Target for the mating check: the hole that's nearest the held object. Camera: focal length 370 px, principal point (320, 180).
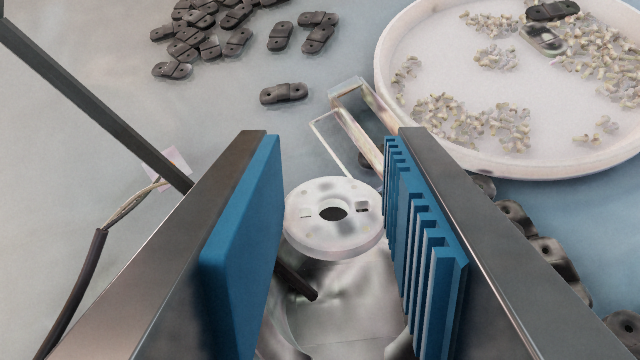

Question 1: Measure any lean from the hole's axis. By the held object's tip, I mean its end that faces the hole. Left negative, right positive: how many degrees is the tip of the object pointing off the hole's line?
-9°
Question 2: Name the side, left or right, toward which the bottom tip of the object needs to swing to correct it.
right
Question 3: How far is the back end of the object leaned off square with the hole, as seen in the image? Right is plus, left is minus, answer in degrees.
9°
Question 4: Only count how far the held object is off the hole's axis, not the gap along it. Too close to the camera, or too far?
Too far.
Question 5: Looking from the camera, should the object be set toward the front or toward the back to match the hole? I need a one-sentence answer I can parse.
It should be set toward the front.
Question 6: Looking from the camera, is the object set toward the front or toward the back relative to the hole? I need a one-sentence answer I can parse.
It is set toward the back.
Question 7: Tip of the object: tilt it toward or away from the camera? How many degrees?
Away, 14°
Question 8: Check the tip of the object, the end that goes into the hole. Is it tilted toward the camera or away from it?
Toward the camera
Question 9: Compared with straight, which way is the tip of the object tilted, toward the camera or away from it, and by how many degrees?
Toward the camera, 14°
